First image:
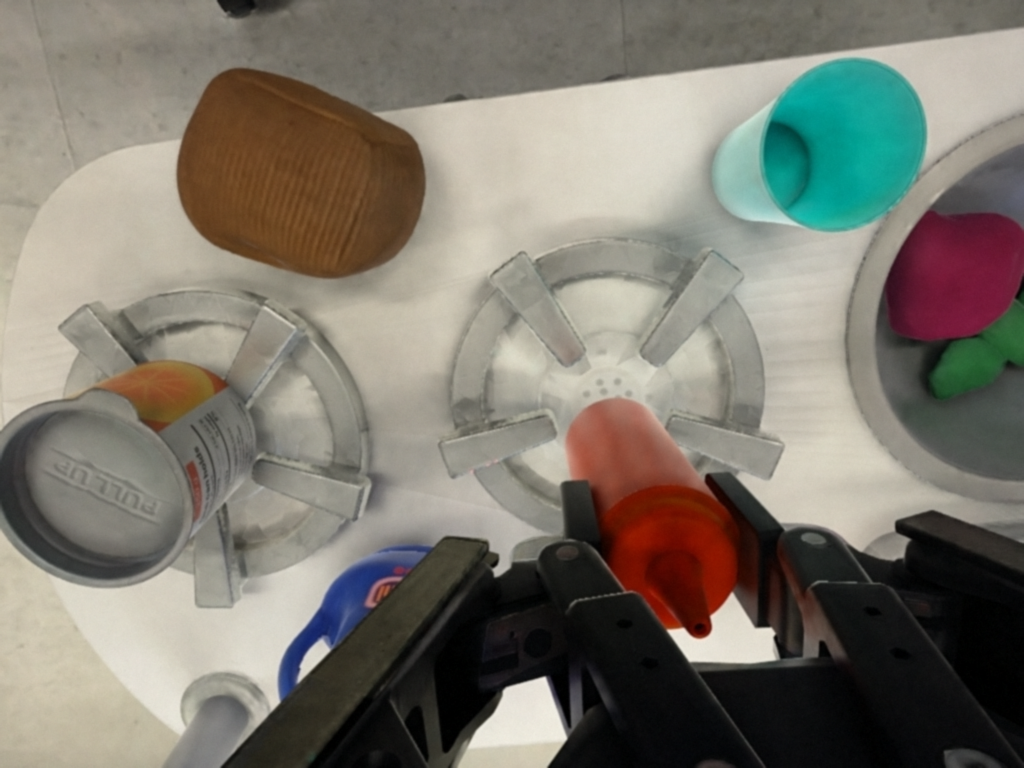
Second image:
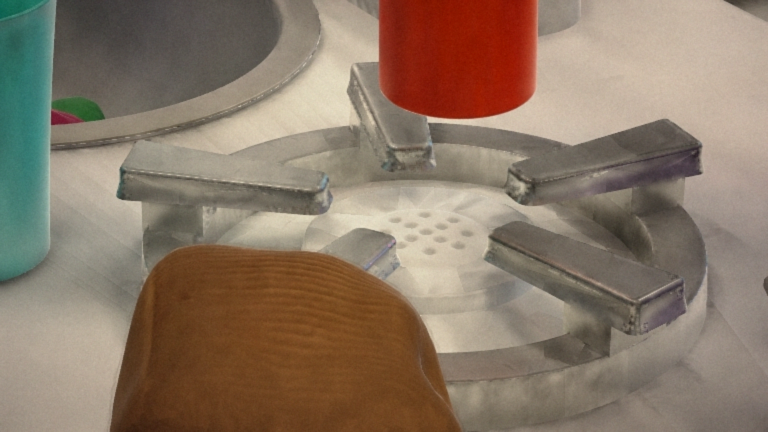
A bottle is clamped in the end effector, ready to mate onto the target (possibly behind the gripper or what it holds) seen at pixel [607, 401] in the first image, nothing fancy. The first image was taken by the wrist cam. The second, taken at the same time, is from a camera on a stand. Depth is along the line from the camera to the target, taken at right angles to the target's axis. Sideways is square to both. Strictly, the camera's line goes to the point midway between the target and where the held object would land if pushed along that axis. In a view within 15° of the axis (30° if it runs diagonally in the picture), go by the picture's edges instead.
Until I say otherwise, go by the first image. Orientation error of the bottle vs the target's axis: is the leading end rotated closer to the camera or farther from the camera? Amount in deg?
1.1 degrees farther
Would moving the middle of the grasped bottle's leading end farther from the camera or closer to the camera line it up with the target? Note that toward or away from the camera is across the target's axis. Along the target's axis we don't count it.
Closer
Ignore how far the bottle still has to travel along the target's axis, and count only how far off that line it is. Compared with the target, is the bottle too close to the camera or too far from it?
Too far
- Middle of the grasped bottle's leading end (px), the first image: [614, 444]
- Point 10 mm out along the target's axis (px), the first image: [610, 407]
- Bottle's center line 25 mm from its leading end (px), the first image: [624, 468]
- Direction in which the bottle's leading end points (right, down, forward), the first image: [0.02, -0.21, 0.98]
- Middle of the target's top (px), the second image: [424, 231]
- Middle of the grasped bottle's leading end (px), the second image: [457, 88]
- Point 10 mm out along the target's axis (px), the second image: [425, 192]
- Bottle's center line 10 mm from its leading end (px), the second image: [458, 47]
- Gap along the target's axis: 35.8 mm
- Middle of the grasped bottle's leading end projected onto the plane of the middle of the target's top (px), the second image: [453, 229]
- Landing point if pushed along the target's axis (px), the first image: [602, 416]
